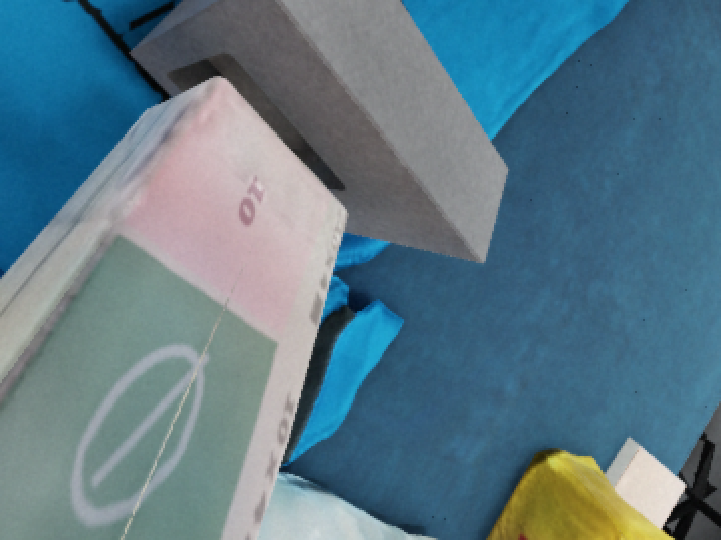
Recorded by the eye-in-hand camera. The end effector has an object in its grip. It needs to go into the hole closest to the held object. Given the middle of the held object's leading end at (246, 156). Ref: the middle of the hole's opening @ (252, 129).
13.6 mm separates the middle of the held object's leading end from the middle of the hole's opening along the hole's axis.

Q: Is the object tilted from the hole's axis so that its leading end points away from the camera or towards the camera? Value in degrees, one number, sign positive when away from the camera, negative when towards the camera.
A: +12
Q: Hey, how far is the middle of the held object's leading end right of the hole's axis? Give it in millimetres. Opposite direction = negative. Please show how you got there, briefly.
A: Leading end at (246, 156), hole at (252, 129)
Gap along the axis ≈ 13.6 mm
Pushed straight in, it lands at (264, 130)
Its miss has a component of 10.3 px right
Scale that way ≈ 2.44 px/mm
Offset = 10.3 / 2.44 = 4.2 mm
Answer: +4.2
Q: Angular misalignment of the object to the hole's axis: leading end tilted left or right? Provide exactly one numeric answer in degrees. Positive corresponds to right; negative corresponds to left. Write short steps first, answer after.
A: Leading end at (246, 156)
50 mm back along its center line: (181, 281)
If it were straight, that would be at (166, 276)
The difference has a component of 14.4 px right
At about 3.21 px/mm, that's 14.4 / 3.21 = 4.5 mm
Its tail end leans asin(4.5 / 50) = 5° that way, so its leading end points left
Answer: -5
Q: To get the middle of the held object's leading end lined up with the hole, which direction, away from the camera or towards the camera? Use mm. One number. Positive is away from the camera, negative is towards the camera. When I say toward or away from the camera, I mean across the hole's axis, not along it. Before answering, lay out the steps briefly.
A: Leading end at (246, 156), hole at (252, 129)
Gap along the axis ≈ 13.6 mm
Pushed straight in, it lands at (264, 130)
Its miss has a component of 6.4 px towards the camera
Scale that way ≈ 1.02 px/mm
Offset = 6.4 / 1.02 = 6.3 mm
Answer: +6.3
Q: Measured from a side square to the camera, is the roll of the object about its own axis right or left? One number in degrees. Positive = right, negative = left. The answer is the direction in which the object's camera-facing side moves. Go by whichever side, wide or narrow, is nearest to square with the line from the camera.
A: +30
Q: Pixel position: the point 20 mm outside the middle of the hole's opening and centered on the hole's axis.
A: (226, 167)
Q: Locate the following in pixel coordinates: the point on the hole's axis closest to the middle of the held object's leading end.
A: (234, 154)
